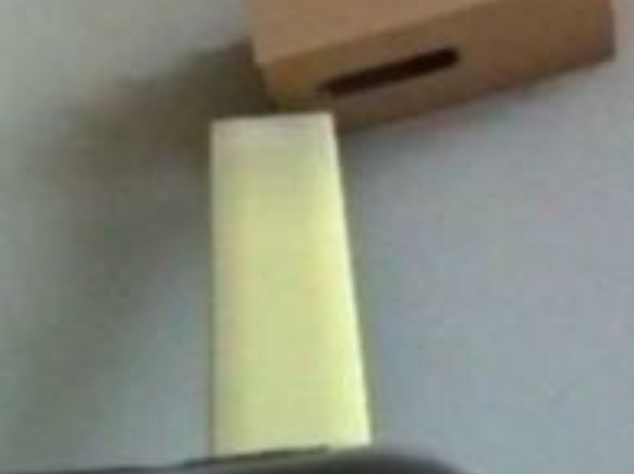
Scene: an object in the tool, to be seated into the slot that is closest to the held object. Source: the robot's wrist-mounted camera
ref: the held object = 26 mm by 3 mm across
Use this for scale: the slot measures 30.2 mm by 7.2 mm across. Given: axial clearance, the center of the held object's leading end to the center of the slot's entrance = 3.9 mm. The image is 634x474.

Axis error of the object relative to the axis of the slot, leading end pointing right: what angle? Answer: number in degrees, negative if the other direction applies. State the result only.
+1
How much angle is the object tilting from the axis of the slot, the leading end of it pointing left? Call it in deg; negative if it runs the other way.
-1
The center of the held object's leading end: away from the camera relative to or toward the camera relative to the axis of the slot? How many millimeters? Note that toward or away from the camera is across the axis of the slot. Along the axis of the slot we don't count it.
away, 4.2 mm
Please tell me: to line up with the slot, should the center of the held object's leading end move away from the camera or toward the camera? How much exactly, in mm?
toward, 4.2 mm
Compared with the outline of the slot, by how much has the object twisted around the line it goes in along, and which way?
Clockwise, 13°.
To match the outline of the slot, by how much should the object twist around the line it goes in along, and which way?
Anticlockwise, 13°.
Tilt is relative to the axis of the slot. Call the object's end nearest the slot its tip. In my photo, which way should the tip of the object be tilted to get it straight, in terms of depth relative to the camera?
Toward the camera
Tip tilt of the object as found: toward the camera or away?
As found, the tip is tilted 12° away from the camera.
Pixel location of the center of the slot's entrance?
[389, 74]
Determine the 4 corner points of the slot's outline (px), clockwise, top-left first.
[316, 82], [455, 45], [460, 65], [324, 101]
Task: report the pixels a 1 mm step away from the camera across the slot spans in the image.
2.8
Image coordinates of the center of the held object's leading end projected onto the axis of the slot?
[392, 88]
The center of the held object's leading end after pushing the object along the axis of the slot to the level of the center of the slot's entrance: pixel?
[268, 107]
